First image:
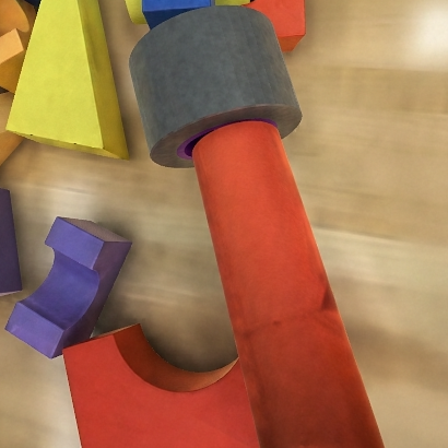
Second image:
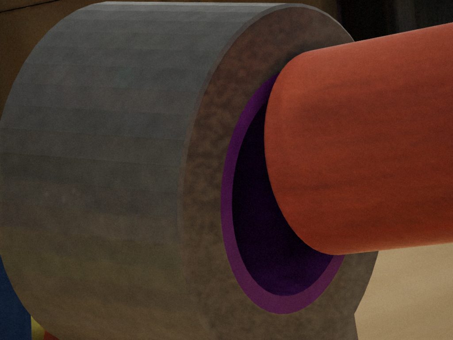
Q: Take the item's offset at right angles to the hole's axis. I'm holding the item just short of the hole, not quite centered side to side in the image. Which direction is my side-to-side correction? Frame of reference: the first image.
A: Leftward.

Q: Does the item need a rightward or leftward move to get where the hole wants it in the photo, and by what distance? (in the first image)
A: Leftward, 3.0 mm

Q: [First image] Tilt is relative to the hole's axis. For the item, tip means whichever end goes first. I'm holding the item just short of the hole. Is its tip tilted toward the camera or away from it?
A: Away from the camera.

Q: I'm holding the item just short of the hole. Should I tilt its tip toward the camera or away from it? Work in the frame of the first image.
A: Toward the camera.

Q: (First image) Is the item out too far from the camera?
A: No
